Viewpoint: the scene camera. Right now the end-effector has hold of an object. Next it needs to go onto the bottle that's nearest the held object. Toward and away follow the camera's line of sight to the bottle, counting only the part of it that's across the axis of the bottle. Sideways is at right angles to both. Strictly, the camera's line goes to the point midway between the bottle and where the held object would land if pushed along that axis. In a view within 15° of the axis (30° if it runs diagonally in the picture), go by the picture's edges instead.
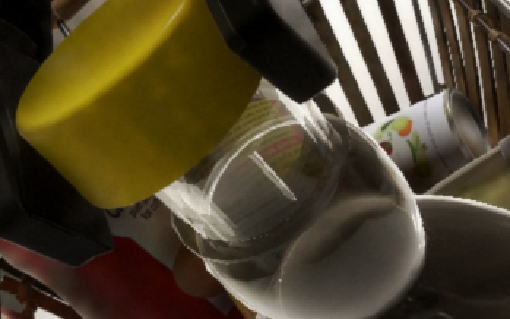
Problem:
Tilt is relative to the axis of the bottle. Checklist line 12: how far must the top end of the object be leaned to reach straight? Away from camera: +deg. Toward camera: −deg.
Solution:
-14°

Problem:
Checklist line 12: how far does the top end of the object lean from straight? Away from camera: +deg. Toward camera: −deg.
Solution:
14°

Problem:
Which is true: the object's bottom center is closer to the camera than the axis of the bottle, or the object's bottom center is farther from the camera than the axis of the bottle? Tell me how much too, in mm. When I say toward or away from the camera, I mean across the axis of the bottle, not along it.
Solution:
6.3 mm closer

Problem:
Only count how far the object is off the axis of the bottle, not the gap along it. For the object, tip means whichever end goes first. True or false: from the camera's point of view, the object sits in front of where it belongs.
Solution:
True
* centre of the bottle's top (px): [207, 114]
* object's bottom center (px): [174, 116]
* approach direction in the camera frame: [0.53, 0.65, 0.55]
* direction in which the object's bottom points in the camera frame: [0.61, 0.72, 0.33]
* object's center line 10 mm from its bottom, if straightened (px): [134, 76]
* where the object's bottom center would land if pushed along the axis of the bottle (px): [207, 150]
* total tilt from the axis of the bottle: 14°
